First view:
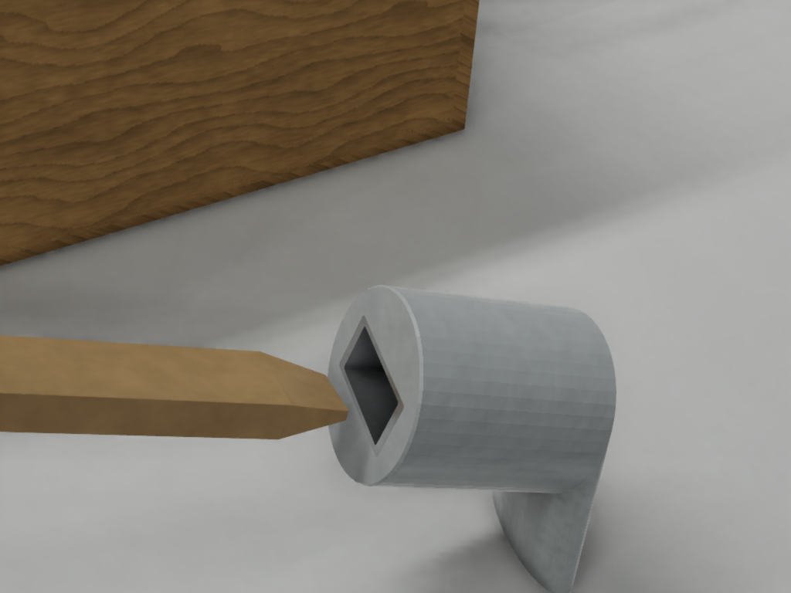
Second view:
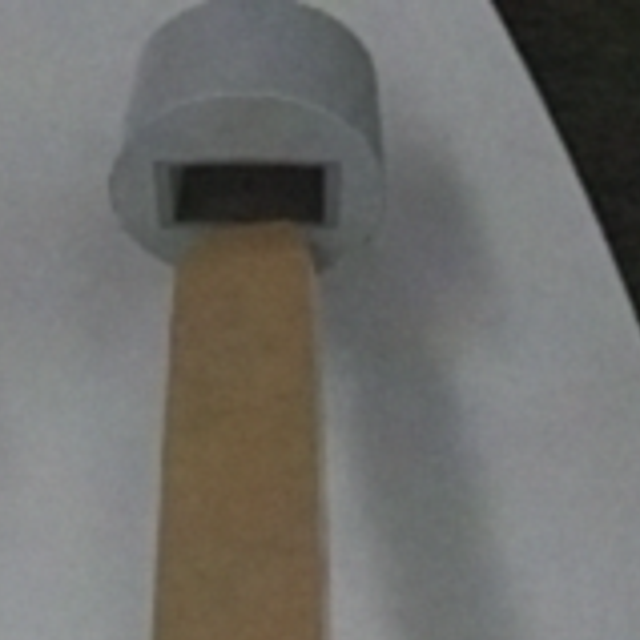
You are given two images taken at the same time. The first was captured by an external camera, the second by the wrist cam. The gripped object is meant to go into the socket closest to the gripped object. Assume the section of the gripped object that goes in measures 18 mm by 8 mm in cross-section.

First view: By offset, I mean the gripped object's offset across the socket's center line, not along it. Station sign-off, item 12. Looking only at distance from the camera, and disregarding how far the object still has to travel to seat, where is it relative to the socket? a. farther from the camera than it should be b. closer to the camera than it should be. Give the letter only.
a

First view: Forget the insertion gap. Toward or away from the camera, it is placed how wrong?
Too far away from the camera

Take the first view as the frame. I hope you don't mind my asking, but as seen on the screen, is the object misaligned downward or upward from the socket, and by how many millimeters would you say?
Downward, 2.9 mm

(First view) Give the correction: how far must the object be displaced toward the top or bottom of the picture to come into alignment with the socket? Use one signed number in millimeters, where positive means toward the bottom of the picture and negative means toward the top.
-2.9 mm

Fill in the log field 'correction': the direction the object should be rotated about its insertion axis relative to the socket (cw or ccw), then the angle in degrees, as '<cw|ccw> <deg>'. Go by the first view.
cw 11

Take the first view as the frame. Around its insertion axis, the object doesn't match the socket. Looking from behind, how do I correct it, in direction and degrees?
Clockwise by 11°

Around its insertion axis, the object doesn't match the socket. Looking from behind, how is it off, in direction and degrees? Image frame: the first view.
Counter-clockwise by 11°
